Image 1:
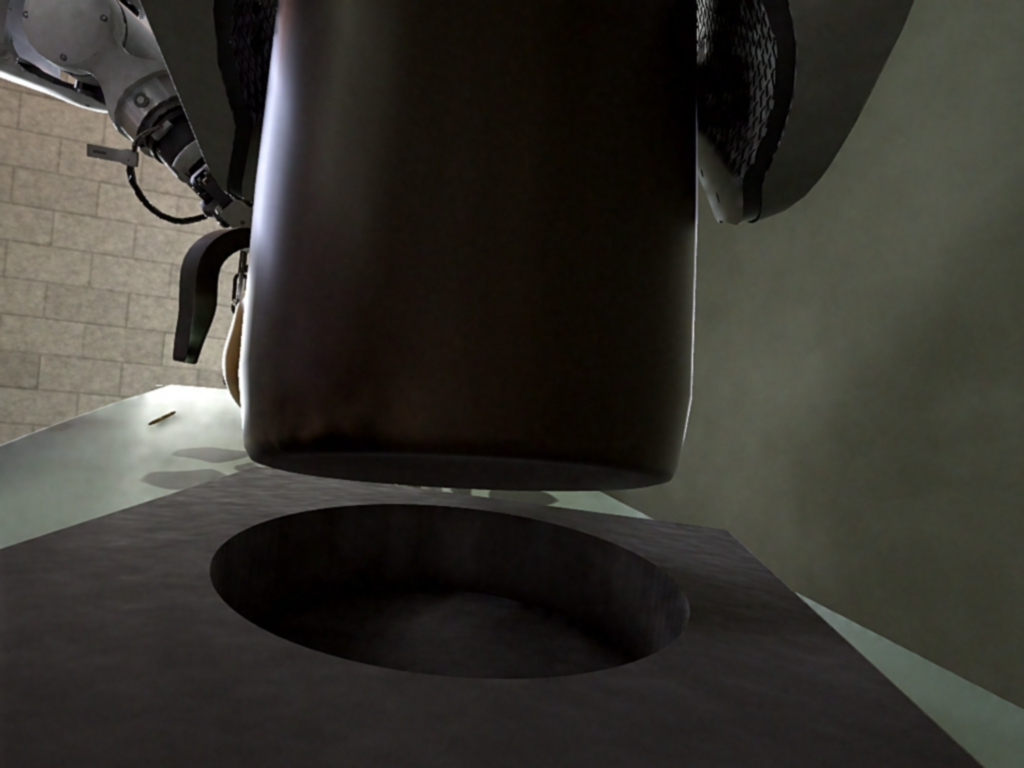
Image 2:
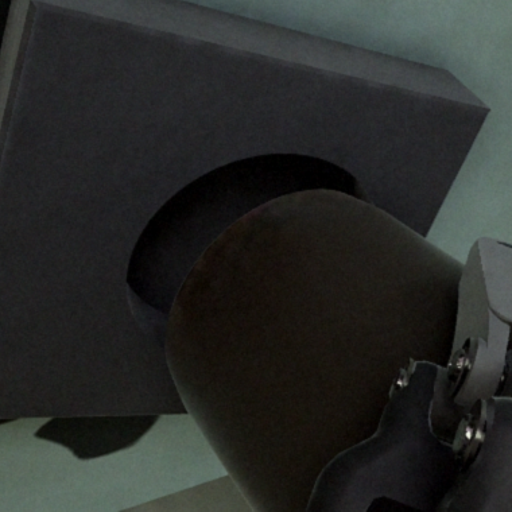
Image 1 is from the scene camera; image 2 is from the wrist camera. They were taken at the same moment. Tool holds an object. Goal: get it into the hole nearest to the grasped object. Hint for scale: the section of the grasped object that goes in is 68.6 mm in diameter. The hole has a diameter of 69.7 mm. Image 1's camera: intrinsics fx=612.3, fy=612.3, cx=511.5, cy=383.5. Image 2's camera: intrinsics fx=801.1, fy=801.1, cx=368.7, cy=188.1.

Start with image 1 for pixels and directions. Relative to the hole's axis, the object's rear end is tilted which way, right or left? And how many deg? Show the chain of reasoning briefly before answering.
Leading end at (465, 477)
50 mm back along its center line: (482, 188)
If it were straight, that would be at (503, 154)
The difference has a component of 18.3 px left
At about 6.14 px/mm, that's 18.3 / 6.14 = 3.0 mm
Its rear end leans asin(3.0 / 50) = 3° that way, so its leading end points right
Answer: Left, 3°

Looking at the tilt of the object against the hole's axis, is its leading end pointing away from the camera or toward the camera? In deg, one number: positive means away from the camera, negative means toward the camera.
-15

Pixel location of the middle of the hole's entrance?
(458, 561)

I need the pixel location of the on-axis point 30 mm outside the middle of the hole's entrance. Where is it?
(480, 369)

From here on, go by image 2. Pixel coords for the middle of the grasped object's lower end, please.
(276, 295)

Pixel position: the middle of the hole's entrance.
(260, 266)

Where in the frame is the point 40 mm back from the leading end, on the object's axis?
(375, 394)

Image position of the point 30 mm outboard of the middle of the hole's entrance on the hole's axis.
(297, 342)

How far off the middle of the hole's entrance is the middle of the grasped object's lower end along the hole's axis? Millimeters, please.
13.1 mm

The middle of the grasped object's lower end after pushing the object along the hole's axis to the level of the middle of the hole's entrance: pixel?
(261, 264)

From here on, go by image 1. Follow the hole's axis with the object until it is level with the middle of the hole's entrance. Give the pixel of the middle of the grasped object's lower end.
(455, 560)
